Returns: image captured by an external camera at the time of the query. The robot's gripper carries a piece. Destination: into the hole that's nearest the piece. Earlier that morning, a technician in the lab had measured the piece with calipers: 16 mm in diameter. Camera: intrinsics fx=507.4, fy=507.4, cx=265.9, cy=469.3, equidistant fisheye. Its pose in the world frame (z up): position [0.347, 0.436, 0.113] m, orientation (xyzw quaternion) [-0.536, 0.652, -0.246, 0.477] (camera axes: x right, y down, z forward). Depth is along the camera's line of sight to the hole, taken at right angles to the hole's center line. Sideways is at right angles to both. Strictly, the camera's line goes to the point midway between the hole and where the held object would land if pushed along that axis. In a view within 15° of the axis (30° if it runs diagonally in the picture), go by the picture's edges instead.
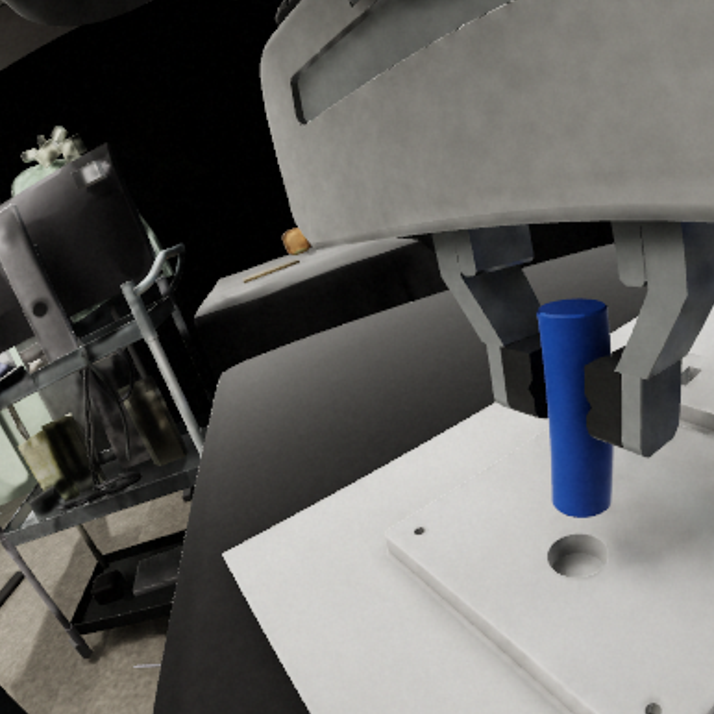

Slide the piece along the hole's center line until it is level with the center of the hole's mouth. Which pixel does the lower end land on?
(582, 549)
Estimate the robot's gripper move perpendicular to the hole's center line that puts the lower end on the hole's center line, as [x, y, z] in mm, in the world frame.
[-1.1, 1.9, 0.0]
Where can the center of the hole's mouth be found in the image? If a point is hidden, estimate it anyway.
(577, 554)
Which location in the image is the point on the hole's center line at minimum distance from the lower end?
(577, 505)
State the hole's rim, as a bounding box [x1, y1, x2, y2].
[547, 533, 607, 576]
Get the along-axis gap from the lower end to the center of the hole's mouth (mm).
16.6 mm
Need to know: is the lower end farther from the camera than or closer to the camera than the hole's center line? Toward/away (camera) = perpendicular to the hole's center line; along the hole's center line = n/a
Farther
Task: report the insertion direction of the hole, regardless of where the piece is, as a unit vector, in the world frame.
[0.00, 0.00, -1.00]
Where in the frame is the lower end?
(581, 500)
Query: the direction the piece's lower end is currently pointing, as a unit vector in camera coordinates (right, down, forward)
[0.30, 0.86, 0.41]
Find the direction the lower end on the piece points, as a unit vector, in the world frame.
[-0.03, 0.06, -1.00]
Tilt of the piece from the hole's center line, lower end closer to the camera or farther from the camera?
Closer
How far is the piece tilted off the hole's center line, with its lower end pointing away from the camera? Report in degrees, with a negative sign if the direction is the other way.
-3
